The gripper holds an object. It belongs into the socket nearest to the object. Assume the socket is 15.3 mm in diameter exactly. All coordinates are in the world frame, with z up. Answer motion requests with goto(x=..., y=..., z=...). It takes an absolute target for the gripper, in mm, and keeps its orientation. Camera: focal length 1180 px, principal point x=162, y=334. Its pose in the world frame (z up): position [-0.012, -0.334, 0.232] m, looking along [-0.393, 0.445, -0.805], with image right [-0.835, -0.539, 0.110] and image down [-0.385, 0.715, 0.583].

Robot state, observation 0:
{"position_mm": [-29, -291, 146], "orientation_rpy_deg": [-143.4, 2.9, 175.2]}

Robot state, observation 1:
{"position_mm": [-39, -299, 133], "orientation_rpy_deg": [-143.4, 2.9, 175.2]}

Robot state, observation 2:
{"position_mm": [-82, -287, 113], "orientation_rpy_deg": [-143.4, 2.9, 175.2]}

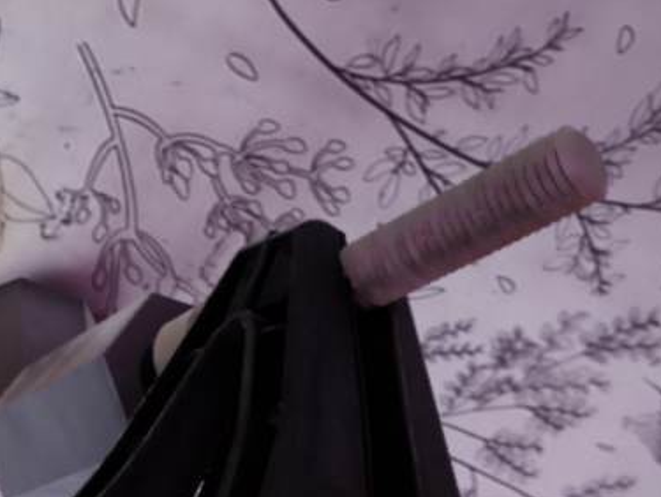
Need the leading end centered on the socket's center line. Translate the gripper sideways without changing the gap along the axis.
goto(x=-86, y=-288, z=111)
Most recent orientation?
[-143.4, 2.9, 175.2]
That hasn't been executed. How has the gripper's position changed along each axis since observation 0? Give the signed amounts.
[-53, 4, -33]
